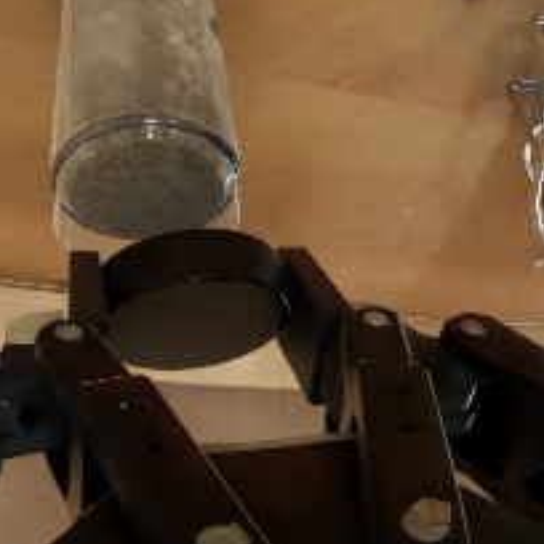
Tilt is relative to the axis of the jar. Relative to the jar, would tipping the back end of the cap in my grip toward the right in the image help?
No
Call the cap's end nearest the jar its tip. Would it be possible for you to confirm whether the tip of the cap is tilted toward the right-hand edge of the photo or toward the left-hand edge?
It is tilted toward the left-hand edge.
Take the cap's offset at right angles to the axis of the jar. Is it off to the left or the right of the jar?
right
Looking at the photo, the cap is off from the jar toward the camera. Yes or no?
No
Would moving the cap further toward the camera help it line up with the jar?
Yes
